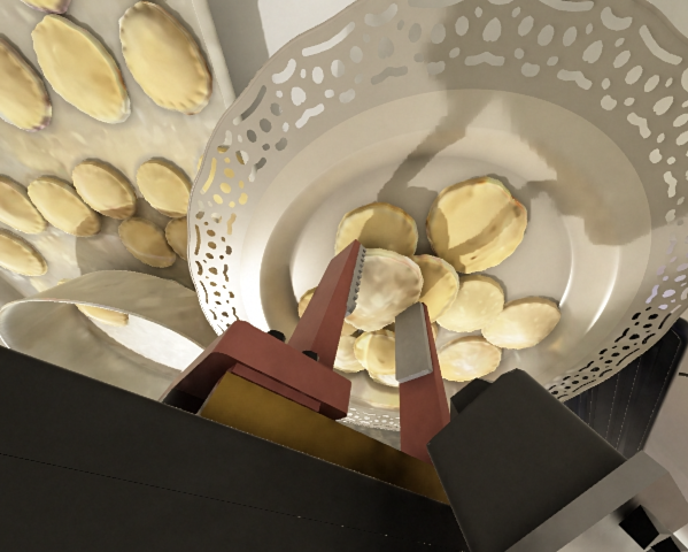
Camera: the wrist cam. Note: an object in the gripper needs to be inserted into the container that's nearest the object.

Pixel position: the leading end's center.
(374, 293)
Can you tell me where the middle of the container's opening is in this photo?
(424, 321)
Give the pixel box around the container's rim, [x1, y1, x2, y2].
[261, 126, 620, 404]
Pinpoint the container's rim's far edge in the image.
(427, 404)
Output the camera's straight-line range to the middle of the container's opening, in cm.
15.3 cm
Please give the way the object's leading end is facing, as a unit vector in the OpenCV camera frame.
[-0.03, -0.53, 0.85]
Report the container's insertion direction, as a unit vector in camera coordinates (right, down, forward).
[0.05, -0.55, 0.84]
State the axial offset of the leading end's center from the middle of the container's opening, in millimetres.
6 mm
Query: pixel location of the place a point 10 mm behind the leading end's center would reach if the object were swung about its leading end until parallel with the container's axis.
(373, 304)
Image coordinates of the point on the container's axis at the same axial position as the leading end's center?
(425, 329)
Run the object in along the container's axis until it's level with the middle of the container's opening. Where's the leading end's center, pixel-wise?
(374, 286)
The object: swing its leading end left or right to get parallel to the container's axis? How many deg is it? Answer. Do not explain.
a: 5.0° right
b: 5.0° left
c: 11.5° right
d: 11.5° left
a
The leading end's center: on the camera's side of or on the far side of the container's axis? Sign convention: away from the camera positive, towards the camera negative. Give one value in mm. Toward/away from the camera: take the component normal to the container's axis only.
-33
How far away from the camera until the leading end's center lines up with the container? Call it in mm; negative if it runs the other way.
33
